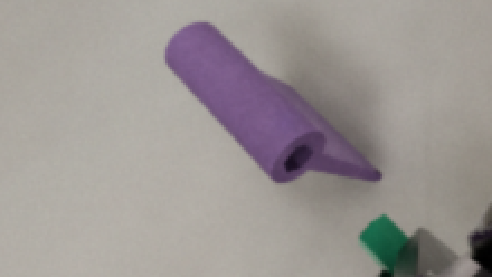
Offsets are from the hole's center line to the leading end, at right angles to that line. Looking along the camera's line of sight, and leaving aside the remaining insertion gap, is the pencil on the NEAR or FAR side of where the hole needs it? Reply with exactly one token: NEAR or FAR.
NEAR

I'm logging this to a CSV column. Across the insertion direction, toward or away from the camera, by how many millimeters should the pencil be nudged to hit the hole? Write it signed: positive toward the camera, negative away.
-8.0

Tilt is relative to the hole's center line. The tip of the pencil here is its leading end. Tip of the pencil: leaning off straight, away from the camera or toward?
Toward

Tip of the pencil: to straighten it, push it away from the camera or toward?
Away

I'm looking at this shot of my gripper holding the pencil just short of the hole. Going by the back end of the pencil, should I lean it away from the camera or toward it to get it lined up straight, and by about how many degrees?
Toward the camera, 6°
